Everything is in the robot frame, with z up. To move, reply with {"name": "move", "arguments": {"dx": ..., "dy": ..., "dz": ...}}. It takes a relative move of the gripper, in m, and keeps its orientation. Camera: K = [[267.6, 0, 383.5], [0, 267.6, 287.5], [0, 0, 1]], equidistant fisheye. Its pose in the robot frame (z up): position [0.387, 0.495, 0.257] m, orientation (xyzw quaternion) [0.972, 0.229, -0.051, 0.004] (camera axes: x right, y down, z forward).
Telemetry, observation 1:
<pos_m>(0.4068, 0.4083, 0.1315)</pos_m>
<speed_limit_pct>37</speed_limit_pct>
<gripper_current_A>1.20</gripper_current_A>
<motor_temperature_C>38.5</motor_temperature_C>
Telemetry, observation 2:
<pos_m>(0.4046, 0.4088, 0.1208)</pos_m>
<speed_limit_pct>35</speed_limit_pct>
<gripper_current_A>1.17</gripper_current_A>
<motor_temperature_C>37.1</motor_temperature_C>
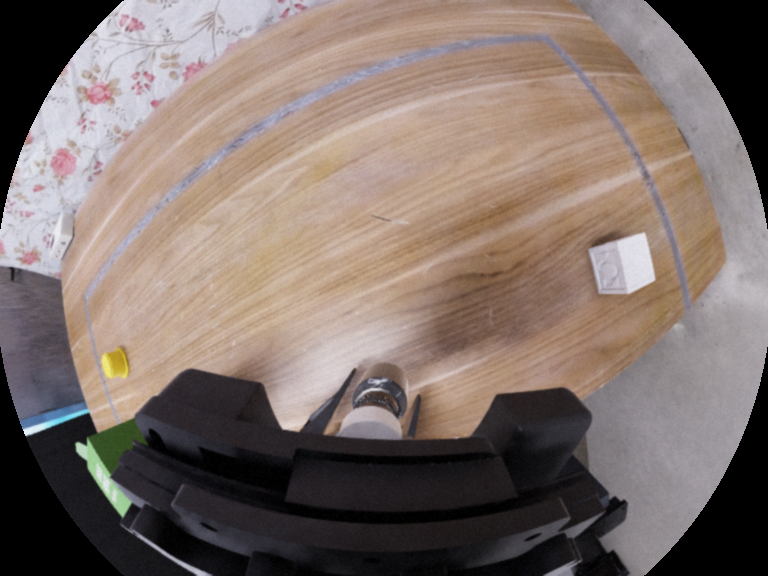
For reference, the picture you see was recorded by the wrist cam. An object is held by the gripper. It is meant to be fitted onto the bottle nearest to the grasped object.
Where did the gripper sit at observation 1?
(0.4068, 0.4083, 0.1315)
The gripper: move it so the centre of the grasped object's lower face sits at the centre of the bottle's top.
{"name": "move", "arguments": {"dx": 0.0007, "dy": -0.0062, "dz": -0.0301}}
